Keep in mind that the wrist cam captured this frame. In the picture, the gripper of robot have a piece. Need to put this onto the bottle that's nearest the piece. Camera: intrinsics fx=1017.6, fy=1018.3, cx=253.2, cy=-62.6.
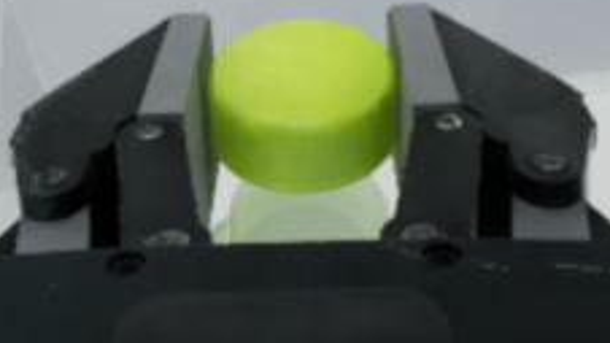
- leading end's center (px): [303, 129]
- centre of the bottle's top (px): [309, 216]
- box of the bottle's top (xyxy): [230, 148, 390, 292]
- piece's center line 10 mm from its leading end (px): [300, 78]
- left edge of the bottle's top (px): [228, 213]
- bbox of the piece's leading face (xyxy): [211, 74, 397, 193]
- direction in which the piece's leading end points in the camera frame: [0.07, 0.88, 0.47]
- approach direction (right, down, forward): [0.02, 0.73, 0.69]
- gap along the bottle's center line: 8 mm
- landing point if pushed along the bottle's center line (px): [303, 156]

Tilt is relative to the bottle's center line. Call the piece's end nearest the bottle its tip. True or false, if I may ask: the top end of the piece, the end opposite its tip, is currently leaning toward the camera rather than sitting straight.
False

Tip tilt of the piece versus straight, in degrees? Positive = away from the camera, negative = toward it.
-15.1°

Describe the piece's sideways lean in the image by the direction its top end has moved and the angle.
Left, 3.6°

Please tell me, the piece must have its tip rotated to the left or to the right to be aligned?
To the left.

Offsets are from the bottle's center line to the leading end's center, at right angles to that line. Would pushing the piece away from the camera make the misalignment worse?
Yes
